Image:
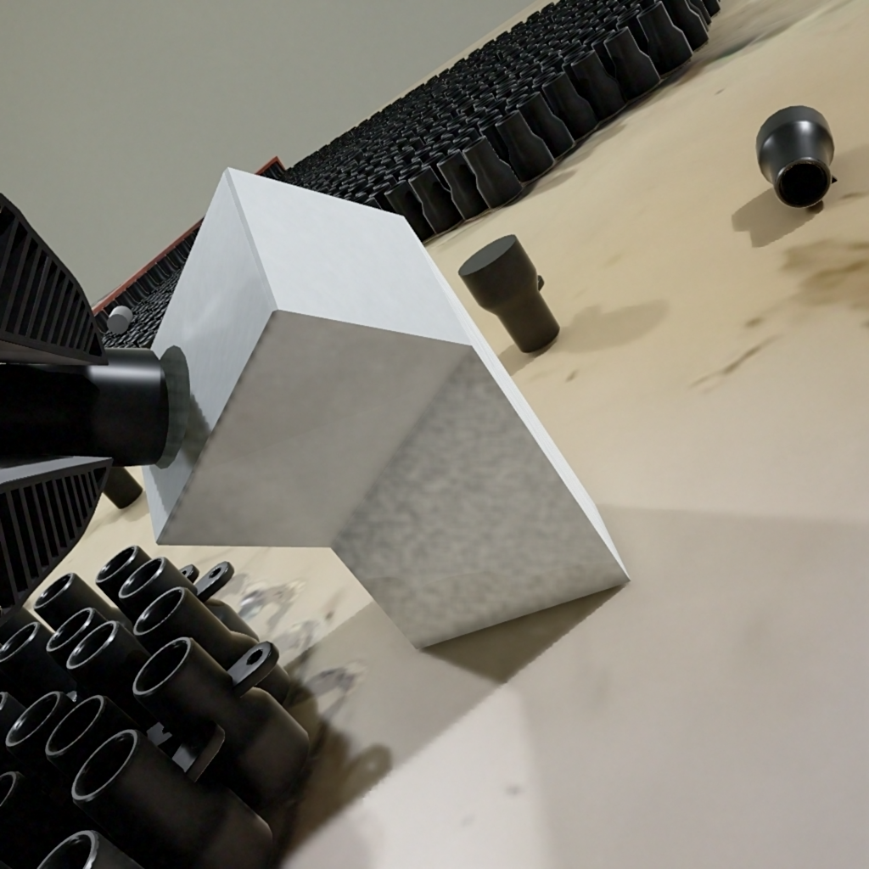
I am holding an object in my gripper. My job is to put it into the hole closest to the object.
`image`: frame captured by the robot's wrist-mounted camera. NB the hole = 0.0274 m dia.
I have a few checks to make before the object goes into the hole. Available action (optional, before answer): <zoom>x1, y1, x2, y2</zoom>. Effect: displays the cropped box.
<zoom>0, 200, 330, 530</zoom>
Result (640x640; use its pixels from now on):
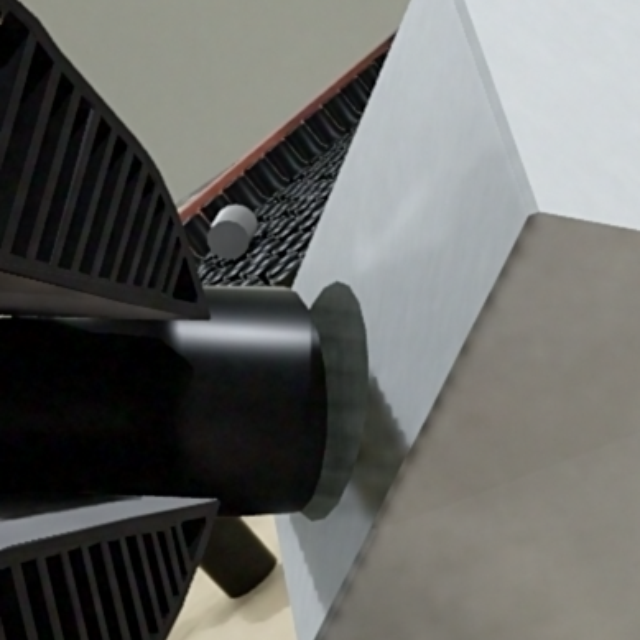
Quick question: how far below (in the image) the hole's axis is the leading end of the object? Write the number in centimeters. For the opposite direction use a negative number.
0.05
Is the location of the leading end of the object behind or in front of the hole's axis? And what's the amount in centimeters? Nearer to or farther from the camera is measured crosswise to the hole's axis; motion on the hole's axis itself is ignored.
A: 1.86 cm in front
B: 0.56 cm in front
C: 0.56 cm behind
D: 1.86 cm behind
C
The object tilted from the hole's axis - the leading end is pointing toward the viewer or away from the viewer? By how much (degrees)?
1 deg away
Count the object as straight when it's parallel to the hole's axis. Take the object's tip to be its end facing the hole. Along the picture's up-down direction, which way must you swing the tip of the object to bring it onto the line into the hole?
Downward
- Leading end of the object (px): (287, 401)
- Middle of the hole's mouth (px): (324, 400)
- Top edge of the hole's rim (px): (337, 280)
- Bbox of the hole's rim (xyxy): [284, 282, 368, 520]
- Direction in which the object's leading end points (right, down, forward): [0.80, -0.04, 0.60]
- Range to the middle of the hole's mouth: 20.3 cm
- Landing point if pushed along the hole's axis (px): (308, 403)
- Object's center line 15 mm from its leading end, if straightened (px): (152, 386)
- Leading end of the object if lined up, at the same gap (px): (303, 398)
